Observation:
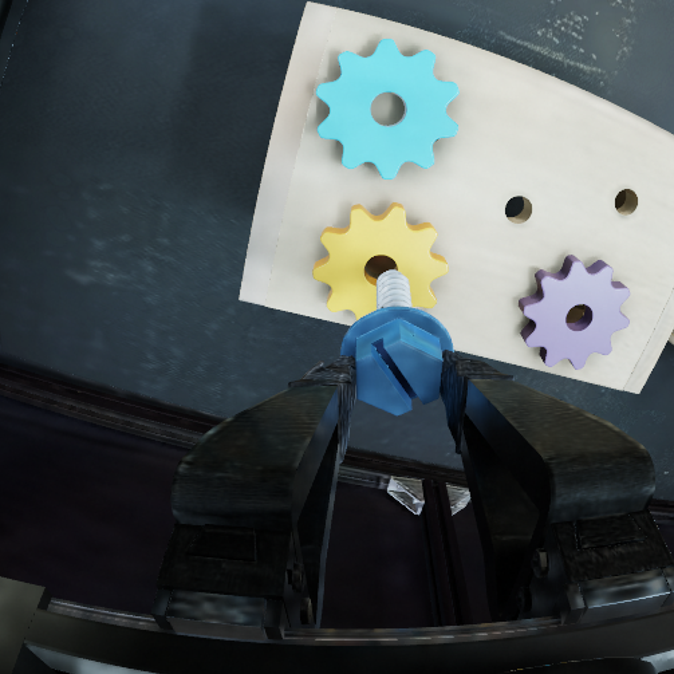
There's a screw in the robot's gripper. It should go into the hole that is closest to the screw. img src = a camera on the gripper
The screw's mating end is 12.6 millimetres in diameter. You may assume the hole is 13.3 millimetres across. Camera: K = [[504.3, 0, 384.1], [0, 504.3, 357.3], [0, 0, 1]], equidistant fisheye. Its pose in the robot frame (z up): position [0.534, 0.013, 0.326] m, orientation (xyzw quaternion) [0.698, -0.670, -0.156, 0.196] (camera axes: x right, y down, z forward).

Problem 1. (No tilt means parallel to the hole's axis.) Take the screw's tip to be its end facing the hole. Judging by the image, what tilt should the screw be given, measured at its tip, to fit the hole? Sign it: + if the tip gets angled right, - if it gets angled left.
-3°
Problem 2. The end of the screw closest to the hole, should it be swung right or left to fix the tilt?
It should be swung left.
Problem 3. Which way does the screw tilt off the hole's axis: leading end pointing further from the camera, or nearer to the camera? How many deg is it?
Nearer, 7°
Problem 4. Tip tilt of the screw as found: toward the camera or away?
As found, the tip is tilted 7° toward the camera.
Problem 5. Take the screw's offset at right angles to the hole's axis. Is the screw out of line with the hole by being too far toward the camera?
No
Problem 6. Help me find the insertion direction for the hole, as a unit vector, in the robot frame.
[0.00, 0.00, -1.00]
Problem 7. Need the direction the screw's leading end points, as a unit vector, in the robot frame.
[0.13, -0.02, -0.99]
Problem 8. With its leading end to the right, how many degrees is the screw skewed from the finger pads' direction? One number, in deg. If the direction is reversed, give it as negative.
0
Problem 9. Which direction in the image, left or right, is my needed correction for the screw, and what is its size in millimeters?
Left, 3 mm
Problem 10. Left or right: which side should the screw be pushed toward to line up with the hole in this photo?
left
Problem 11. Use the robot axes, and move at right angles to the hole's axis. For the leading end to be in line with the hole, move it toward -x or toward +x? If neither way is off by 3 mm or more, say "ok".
ok
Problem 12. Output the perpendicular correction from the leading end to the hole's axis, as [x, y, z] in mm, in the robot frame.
[1.5, 3.5, 0.0]
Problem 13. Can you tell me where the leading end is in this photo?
x=390, y=282
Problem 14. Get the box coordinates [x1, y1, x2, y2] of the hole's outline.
[363, 254, 397, 286]
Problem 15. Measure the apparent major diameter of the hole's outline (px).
34 px
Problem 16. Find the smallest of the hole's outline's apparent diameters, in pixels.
32 px
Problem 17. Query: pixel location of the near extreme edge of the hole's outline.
x=378, y=255
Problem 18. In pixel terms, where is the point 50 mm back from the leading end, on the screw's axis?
x=395, y=361
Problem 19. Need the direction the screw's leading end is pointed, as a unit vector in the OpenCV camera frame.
[-0.02, -0.59, 0.81]
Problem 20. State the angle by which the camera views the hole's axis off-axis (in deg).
19°
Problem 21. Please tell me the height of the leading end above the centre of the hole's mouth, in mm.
9 mm
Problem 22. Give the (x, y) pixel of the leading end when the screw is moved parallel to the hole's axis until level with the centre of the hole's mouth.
x=389, y=274
